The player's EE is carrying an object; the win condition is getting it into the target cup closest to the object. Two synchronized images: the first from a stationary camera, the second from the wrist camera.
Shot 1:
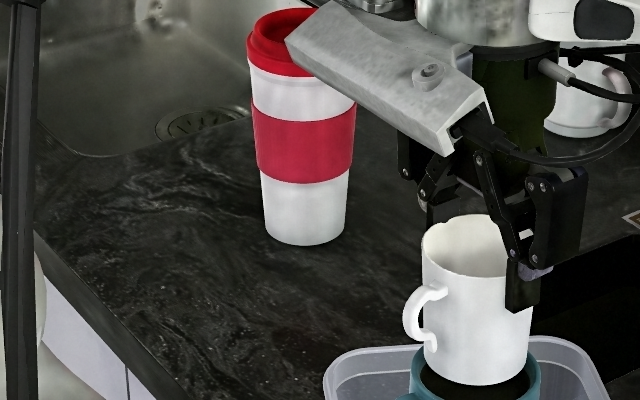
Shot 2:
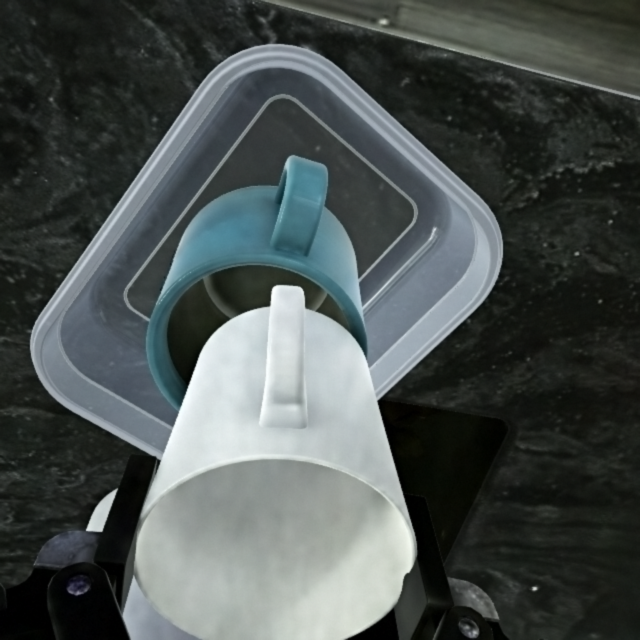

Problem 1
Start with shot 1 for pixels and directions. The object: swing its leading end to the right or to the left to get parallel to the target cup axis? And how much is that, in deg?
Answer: 0°
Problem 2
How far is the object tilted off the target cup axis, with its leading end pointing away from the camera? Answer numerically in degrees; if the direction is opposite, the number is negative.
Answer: 1
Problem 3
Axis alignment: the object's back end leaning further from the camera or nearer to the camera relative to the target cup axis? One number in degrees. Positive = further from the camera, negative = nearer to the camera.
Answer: -1
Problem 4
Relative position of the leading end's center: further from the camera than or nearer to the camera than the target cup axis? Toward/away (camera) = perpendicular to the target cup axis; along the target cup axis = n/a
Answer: further
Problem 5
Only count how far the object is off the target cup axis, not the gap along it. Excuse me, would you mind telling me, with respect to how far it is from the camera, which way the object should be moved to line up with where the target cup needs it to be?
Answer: Nearer the camera
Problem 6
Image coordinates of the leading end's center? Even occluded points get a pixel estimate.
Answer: (474,354)
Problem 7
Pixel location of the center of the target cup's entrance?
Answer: (475,368)
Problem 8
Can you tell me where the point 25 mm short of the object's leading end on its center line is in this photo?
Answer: (476,322)
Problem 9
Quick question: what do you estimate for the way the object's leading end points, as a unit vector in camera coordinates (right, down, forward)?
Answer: [0.01, 0.86, 0.51]
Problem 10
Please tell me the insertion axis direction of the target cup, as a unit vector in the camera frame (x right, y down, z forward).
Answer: [0.00, 0.86, 0.51]
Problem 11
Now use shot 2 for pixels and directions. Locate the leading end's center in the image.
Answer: (282,382)
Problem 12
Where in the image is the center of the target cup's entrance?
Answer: (257,356)
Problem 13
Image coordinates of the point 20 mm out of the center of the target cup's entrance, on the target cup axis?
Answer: (254,388)
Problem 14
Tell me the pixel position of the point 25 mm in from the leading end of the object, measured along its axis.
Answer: (281,423)
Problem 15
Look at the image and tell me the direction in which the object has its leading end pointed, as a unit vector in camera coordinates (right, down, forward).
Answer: [-0.03, -0.47, 0.88]
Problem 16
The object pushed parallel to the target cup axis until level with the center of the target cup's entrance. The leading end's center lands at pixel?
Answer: (282,380)
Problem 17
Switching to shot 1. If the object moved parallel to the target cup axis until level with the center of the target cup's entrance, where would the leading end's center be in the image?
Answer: (474,355)
